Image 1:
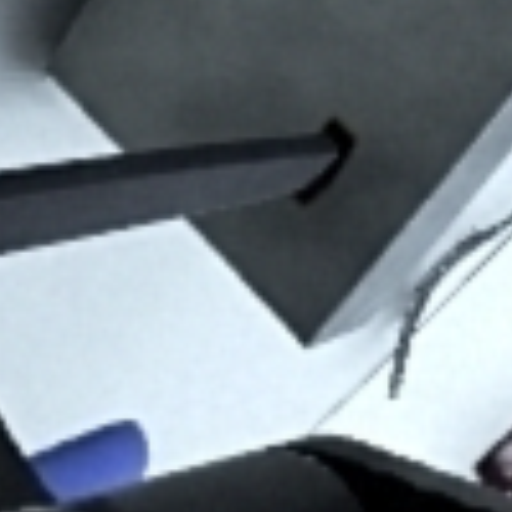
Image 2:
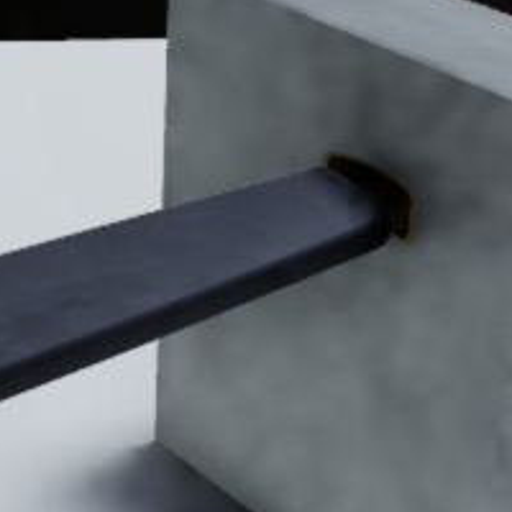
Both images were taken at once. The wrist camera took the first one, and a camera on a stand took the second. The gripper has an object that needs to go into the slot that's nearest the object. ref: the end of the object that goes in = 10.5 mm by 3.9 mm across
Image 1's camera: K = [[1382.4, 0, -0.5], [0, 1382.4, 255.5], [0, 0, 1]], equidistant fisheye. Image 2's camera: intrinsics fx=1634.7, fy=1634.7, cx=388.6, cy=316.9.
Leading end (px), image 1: (312, 164)
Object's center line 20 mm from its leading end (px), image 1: (217, 180)
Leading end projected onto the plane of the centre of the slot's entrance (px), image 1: (316, 163)
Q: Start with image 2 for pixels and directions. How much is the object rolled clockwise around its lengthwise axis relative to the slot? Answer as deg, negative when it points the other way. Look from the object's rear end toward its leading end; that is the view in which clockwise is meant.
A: 13
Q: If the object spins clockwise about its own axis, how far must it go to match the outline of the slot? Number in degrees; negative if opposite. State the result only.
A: -13
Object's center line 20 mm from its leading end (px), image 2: (183, 260)
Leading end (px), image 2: (362, 200)
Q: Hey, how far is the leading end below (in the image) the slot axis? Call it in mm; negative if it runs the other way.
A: 1
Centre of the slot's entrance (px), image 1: (319, 163)
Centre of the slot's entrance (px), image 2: (367, 193)
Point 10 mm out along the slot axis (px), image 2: (278, 213)
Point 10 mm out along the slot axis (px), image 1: (280, 171)
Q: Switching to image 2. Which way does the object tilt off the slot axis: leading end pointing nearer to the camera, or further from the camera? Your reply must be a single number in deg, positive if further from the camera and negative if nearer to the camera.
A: 1
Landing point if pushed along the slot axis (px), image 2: (369, 199)
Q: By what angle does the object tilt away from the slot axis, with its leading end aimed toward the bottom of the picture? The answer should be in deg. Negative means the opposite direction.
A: -4
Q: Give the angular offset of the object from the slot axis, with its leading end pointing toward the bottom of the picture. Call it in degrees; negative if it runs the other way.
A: -4
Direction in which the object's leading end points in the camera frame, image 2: [0.72, -0.29, 0.63]
